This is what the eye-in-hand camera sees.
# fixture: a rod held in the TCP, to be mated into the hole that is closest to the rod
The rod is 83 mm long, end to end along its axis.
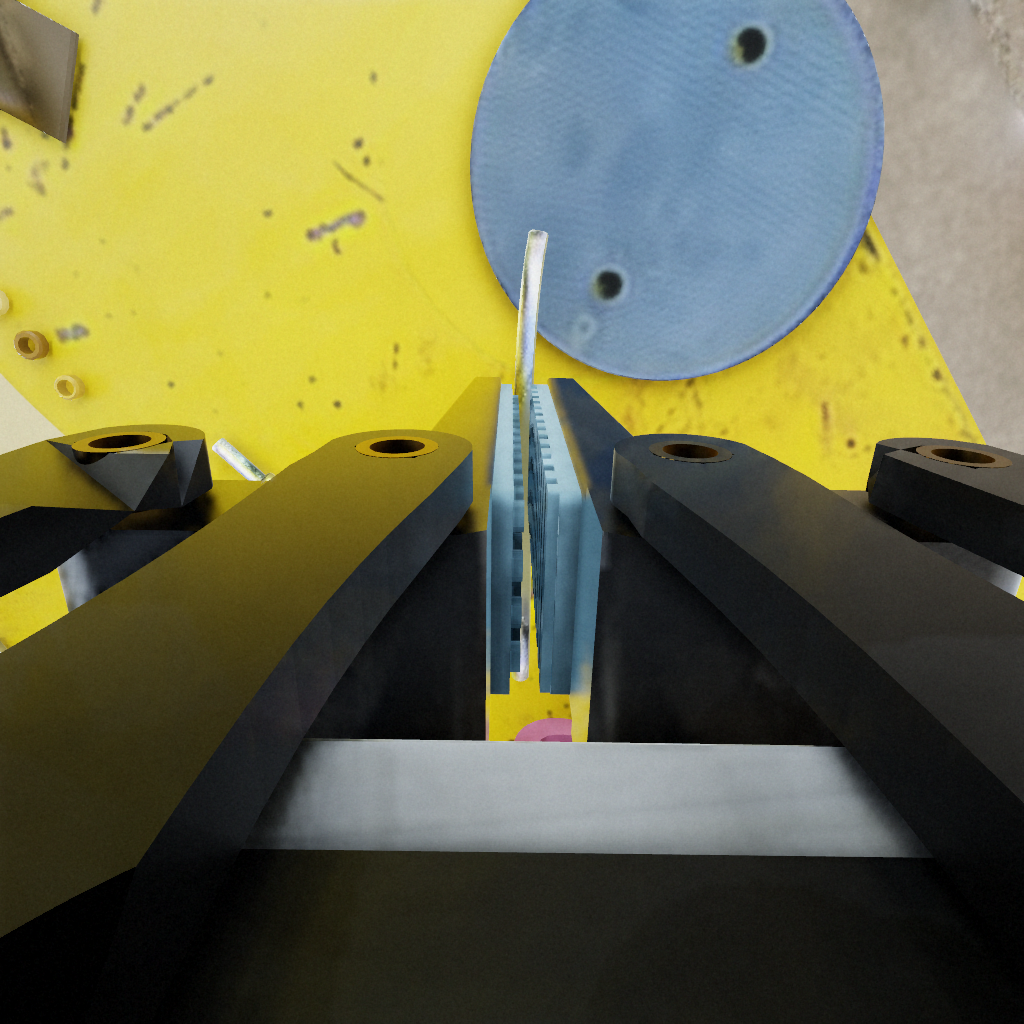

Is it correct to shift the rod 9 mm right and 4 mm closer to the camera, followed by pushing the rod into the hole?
Not yet. Swing the rod's tail end 3° closer to the camera, pivoting on its leading end. Then make that move, and guide it straight in.
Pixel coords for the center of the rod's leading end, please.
[520, 677]
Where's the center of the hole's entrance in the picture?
[561, 746]
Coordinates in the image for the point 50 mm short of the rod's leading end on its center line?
[529, 427]
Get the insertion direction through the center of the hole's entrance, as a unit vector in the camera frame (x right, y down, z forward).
[-0.04, 0.95, 0.30]
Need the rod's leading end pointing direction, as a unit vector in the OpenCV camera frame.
[-0.03, 0.97, 0.26]
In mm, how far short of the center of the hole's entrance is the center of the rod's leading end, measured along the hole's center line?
13 mm
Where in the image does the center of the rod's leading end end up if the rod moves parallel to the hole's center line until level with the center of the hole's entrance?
[517, 731]
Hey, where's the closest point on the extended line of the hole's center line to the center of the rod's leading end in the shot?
[565, 692]
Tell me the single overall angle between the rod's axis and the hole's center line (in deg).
3°
